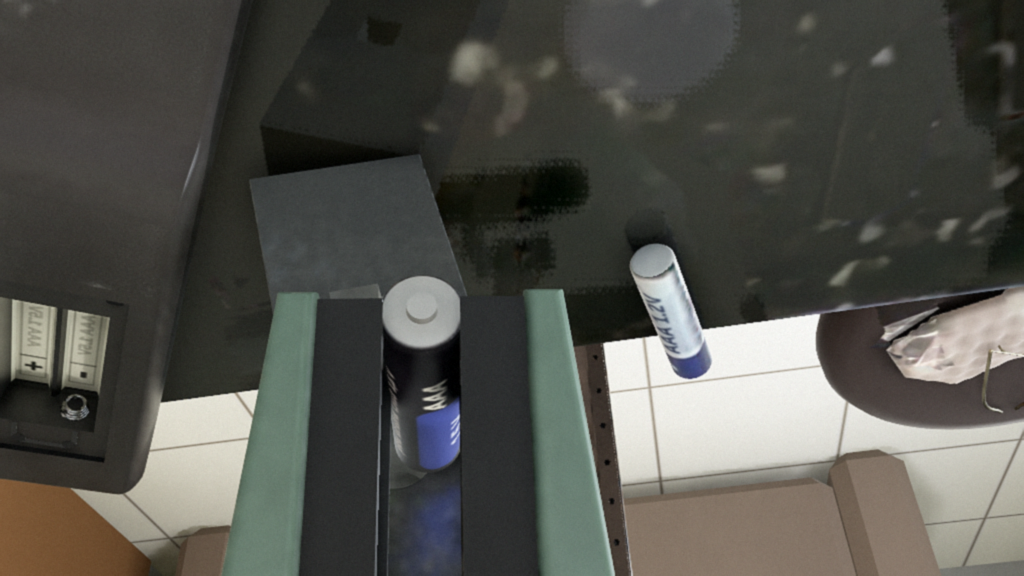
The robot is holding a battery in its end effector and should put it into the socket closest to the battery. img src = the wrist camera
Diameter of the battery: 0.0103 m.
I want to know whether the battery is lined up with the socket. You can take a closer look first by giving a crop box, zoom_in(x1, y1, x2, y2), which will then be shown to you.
zoom_in(310, 240, 580, 510)
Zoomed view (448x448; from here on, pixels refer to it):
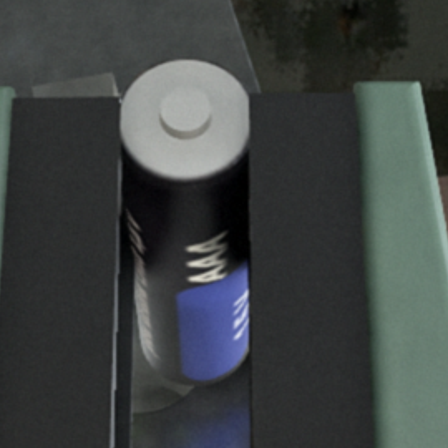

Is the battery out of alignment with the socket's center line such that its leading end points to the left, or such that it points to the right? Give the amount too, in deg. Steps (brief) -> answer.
Leading end at (196, 336)
30 mm back along its center line: (189, 197)
If it were straight, that would be at (198, 142)
The difference has a component of 10.0 px to the left
At about 12.83 px/mm, that's 10.0 / 12.83 = 0.8 mm
Its back end leans asin(0.8 / 30) = 2° that way, so its leading end points to the right
Answer: Right, 2 degrees

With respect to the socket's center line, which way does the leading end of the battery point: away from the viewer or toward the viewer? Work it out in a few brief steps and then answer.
If it were straight, the battery would be seen about 30° from end-on
It's seen about 21° from end-on
Its back end leans 30 - 21 = 9° toward the viewer, so its leading end points away from the viewer
Answer: Away
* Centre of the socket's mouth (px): (140, 353)
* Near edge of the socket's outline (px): (140, 412)
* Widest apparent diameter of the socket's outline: 132 px
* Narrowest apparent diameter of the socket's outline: 114 px
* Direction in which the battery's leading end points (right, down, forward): [-0.06, 0.49, 0.87]
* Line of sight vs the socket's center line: 30 degrees
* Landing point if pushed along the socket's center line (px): (196, 352)
